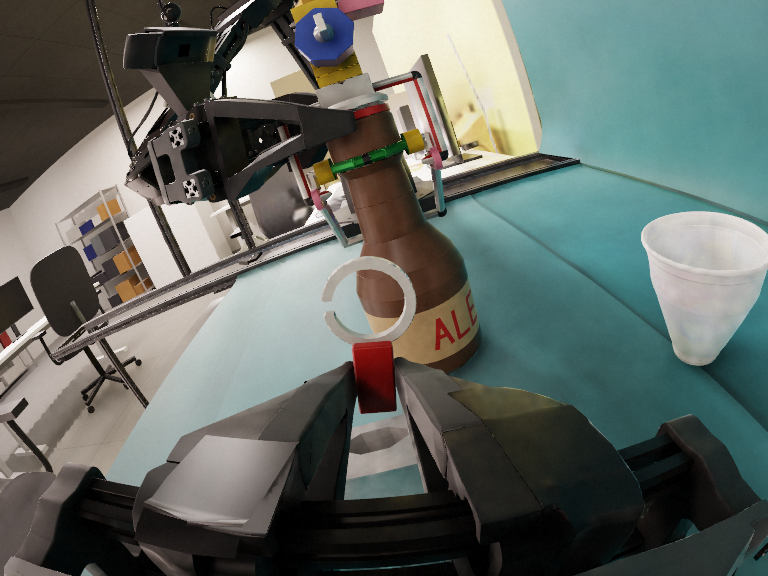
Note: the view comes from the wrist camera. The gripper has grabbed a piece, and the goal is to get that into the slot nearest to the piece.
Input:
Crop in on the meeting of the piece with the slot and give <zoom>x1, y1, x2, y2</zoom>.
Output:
<zoom>210, 200, 500, 490</zoom>
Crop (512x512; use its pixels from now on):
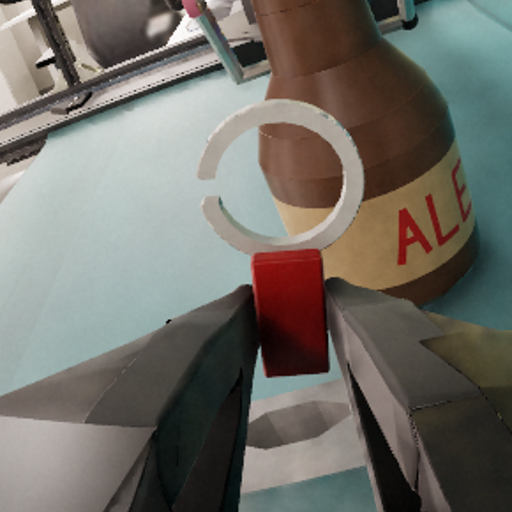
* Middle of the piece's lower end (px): (296, 363)
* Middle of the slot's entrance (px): (290, 424)
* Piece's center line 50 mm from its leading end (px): (276, 142)
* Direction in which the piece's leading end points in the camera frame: [0.07, 0.95, 0.31]
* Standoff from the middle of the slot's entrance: 18.6 mm
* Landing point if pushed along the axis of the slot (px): (322, 417)
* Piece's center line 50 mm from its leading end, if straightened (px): (205, 166)
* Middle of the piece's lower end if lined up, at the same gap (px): (262, 371)
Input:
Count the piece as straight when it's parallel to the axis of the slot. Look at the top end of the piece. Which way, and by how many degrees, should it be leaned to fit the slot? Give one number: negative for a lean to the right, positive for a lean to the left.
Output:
+16.1°
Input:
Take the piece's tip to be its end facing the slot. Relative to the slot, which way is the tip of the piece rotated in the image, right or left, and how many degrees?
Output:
Left, 16.1 degrees
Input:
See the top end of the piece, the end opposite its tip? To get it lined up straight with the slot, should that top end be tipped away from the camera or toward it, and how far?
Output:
Toward the camera, 1.6 degrees.
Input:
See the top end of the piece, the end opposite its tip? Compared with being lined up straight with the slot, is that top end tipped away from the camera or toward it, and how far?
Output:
Away from the camera, 1.6 degrees.
